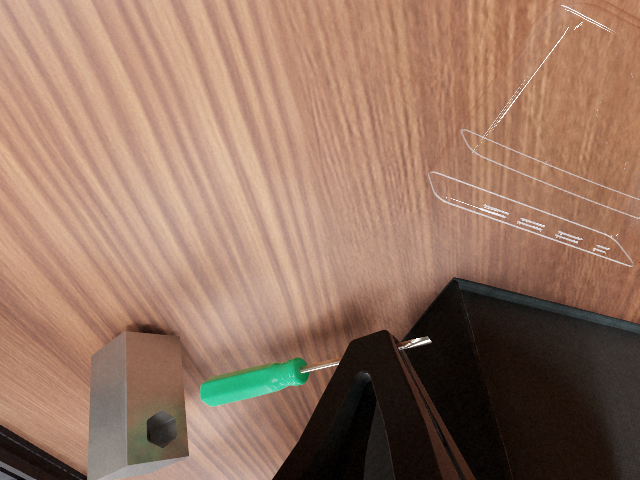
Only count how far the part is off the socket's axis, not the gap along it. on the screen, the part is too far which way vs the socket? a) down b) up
b

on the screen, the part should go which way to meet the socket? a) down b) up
a

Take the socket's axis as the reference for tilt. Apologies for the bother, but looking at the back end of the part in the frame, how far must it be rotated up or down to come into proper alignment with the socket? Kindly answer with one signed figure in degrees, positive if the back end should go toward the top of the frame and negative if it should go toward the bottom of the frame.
+9.3°

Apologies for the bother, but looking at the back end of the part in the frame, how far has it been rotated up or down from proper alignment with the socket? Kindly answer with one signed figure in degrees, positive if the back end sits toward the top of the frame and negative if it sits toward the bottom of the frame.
-9.3°

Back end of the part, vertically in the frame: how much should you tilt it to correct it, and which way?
9.3°, up

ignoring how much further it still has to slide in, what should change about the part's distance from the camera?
make it closer

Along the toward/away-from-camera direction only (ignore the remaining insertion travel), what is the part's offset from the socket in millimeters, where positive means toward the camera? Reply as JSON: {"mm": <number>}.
{"mm": -15.2}

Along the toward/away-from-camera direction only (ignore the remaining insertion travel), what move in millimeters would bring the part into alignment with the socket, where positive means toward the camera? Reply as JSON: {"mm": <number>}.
{"mm": 15.2}
